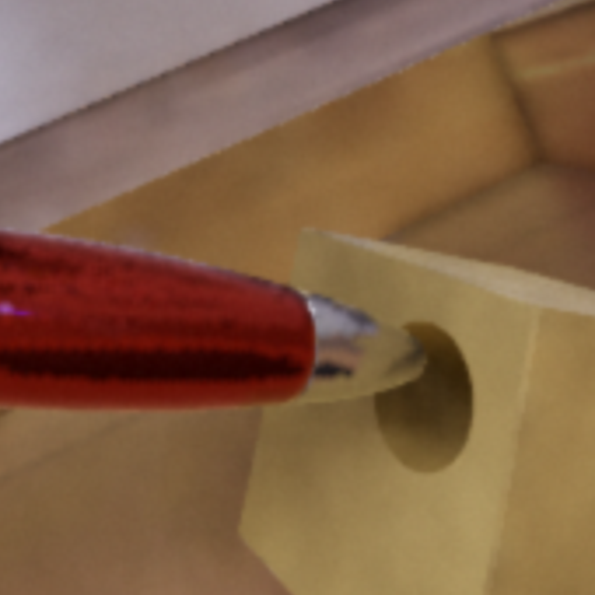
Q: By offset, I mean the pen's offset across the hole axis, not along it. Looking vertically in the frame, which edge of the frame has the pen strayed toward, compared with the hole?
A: The top edge

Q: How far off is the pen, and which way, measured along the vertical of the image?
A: 3.3 mm toward the top

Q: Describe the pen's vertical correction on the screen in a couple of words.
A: Move it down
